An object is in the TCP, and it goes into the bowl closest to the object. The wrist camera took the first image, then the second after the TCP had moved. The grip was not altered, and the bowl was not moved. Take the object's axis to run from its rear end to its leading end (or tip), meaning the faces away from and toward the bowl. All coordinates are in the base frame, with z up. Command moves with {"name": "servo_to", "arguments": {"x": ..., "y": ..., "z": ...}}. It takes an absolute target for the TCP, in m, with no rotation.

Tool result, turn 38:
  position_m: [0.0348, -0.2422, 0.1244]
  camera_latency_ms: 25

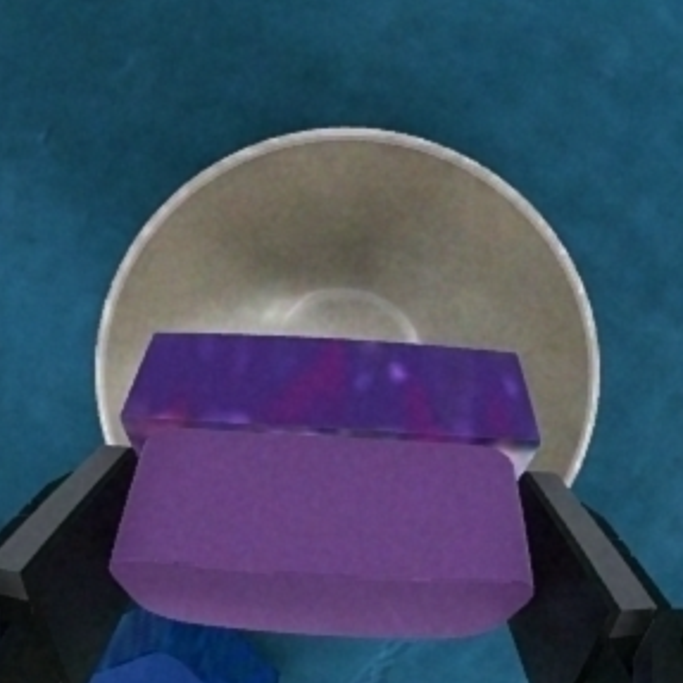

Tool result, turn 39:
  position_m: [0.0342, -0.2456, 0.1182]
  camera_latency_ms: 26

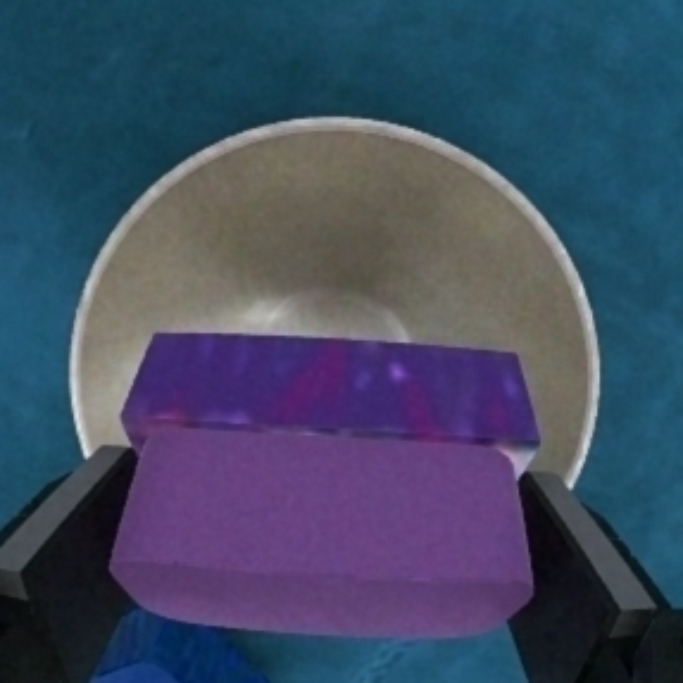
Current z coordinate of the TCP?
0.1182 m

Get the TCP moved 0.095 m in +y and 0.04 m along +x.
{"name": "servo_to", "arguments": {"x": 0.0742, "y": -0.1506, "z": 0.1182}}

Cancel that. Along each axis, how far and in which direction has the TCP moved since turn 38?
[-0.0006, -0.0034, -0.0062]
